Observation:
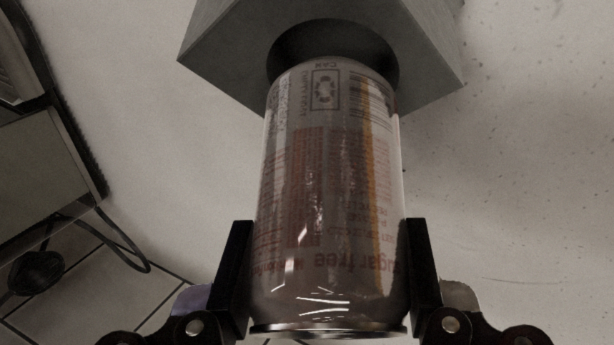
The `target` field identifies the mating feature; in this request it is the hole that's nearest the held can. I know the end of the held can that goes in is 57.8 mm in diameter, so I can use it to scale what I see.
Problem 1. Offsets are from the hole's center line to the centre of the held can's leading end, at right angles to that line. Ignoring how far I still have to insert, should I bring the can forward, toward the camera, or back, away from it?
I should bring it forward.
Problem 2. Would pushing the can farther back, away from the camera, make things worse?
Yes
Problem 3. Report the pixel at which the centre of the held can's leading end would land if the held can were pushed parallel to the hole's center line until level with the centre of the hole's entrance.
(333, 89)
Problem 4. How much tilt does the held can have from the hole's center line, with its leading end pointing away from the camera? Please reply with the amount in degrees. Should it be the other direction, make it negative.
-4
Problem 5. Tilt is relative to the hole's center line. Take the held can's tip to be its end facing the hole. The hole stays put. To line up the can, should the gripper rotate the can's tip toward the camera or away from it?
Rotate the tip 4° away from the camera.
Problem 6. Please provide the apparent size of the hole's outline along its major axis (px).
134 px
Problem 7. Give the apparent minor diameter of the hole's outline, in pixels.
103 px
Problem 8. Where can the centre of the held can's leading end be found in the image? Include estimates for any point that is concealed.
(332, 93)
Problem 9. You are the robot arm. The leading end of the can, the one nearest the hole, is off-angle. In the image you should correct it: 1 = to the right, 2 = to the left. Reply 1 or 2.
1
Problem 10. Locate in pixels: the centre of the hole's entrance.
(333, 78)
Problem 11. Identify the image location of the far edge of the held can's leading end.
(330, 124)
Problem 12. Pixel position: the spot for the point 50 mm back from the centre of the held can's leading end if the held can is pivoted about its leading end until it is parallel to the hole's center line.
(326, 188)
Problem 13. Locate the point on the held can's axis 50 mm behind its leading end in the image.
(331, 192)
